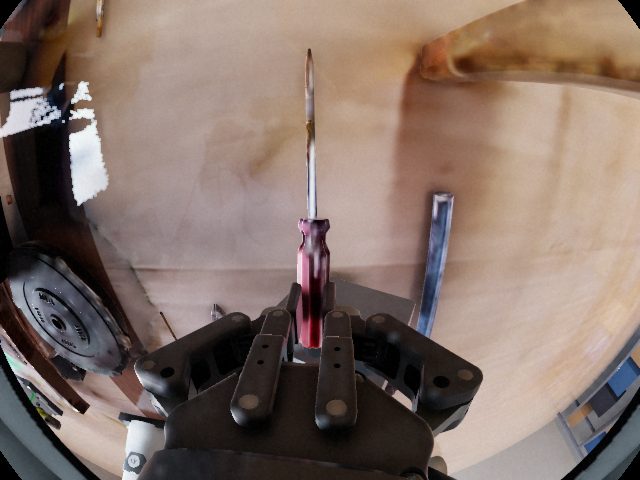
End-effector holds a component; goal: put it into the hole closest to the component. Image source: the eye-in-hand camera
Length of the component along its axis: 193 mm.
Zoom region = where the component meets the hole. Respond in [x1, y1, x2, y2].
[230, 220, 430, 420]
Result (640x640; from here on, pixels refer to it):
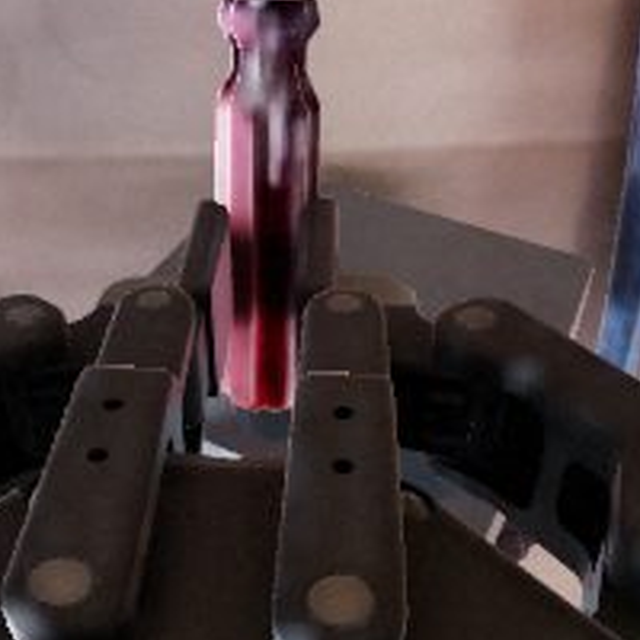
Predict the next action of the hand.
Tilt the component's back end 3° left and 19° toward the camera, pivoting on its leading end. Shift the component 3.4 mm right and 8.8 mm away from the camera. Then guide it straight in.
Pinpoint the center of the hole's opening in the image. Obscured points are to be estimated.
(281, 402)
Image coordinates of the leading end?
(266, 394)
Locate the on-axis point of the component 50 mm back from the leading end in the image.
(265, 172)
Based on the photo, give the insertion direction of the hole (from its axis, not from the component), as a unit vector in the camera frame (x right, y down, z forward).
[0.02, 0.87, 0.49]
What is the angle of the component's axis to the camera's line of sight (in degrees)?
57°
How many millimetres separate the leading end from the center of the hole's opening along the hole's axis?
14.4 mm
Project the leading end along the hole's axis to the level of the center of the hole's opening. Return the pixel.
(268, 433)
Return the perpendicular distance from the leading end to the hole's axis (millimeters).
9.4 mm
